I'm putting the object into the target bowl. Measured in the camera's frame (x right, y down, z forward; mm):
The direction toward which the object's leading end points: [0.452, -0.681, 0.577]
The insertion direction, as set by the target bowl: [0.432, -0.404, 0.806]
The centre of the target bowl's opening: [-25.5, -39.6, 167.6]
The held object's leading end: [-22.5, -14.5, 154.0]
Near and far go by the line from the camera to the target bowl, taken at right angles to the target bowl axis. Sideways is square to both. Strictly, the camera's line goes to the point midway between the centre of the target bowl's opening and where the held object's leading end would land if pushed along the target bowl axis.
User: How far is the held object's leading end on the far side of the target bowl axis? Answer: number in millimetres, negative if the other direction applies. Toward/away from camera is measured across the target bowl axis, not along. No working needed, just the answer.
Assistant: -3
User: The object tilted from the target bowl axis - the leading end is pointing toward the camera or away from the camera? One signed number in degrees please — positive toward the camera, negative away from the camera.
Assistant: 13
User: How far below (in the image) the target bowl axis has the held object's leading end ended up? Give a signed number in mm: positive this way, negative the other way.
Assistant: 20
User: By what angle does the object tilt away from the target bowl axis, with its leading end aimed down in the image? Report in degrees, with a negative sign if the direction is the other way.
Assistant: -16
